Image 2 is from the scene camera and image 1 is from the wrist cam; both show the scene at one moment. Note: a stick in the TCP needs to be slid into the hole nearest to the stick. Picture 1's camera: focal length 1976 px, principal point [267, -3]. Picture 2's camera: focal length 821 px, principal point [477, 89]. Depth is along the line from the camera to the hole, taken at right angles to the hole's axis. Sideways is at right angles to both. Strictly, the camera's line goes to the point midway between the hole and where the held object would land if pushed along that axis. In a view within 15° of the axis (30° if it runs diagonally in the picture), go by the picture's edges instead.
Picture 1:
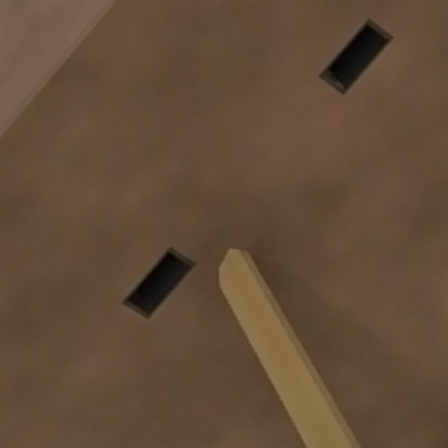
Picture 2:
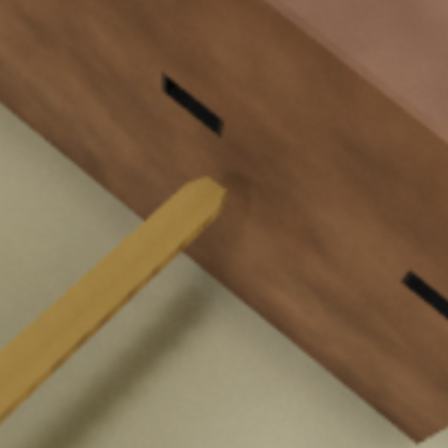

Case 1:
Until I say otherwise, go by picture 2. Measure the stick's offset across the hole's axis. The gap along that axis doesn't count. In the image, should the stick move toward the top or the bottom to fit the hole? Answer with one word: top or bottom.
top

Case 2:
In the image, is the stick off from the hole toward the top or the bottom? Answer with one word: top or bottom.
bottom

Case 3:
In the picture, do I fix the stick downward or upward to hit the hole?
Fix it upward in the picture.

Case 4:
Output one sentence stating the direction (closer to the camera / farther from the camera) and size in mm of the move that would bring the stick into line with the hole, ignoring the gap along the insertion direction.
Move it 0.7 mm farther from the camera.

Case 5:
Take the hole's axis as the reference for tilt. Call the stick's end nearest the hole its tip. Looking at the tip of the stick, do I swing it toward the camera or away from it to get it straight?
Away

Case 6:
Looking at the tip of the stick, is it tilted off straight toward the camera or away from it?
Toward

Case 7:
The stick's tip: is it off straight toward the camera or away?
Toward, by 2°.
